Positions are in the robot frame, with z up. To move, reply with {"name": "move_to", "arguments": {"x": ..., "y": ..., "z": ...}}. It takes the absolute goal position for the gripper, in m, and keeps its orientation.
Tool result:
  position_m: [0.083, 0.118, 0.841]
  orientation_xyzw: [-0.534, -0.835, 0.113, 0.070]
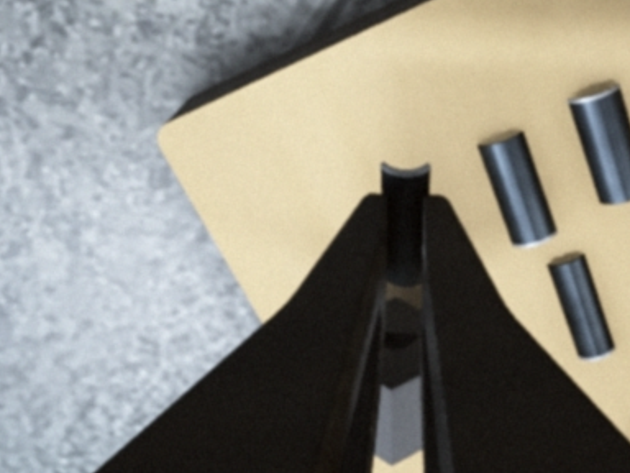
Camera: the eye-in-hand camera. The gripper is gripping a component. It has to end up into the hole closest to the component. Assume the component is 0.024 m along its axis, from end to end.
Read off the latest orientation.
[-0.534, -0.835, 0.113, 0.070]
